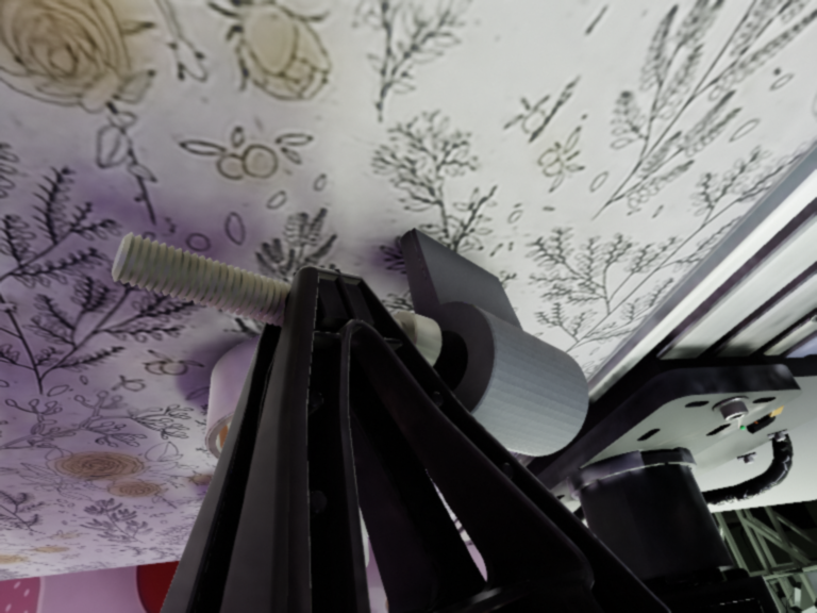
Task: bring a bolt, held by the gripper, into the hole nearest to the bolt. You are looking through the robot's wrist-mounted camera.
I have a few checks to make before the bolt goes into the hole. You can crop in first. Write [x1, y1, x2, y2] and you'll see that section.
[150, 190, 500, 540]
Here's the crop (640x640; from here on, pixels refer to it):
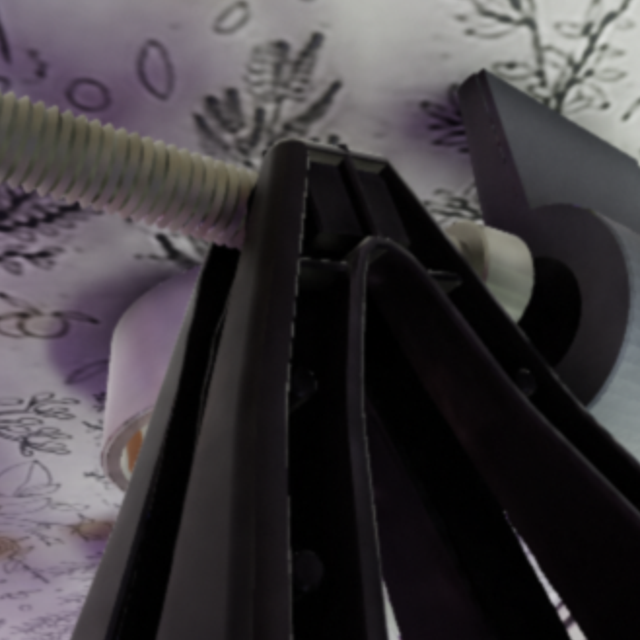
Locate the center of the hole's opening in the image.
[532, 317]
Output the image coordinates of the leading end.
[501, 287]
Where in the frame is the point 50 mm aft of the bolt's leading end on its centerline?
[96, 165]
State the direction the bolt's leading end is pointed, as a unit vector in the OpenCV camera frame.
[0.77, 0.27, 0.58]
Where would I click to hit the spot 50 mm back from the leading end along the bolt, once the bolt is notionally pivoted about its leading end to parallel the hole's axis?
[117, 137]
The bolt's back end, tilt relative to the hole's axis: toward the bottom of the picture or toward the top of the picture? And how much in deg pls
Down, 4°
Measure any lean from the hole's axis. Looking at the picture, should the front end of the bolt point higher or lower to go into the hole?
lower
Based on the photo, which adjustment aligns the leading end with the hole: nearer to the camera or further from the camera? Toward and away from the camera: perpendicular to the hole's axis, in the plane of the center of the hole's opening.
Nearer
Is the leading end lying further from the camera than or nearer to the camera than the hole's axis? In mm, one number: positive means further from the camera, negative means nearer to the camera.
2.4
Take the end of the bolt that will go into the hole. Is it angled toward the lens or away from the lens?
Toward the lens
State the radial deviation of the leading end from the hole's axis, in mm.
3.2 mm
